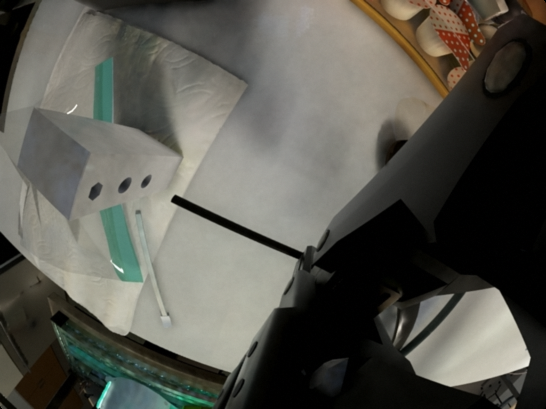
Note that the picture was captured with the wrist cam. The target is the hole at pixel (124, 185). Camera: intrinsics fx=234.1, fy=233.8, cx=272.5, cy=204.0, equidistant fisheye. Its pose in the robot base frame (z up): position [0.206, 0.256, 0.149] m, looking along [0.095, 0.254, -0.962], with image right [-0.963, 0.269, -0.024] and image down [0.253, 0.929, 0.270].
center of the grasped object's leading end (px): (173, 198)
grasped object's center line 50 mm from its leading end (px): (278, 246)
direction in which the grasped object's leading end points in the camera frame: [-0.89, -0.42, -0.15]
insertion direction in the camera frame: [-0.85, -0.51, -0.12]
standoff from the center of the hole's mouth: 22 mm
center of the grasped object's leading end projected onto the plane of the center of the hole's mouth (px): (134, 173)
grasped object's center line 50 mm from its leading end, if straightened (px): (274, 257)

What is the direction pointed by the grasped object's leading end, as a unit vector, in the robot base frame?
[0.74, -0.67, 0.06]

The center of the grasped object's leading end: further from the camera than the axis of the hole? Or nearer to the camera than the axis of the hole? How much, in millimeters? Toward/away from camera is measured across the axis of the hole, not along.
further, 2 mm

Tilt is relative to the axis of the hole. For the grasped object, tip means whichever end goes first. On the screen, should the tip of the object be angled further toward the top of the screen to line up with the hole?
Yes

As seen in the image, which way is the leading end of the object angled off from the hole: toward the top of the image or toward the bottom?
bottom

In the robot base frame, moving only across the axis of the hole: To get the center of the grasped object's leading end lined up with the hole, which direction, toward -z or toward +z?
+z

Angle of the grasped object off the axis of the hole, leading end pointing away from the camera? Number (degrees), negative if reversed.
-1

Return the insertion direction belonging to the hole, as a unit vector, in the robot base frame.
[0.68, -0.73, 0.00]
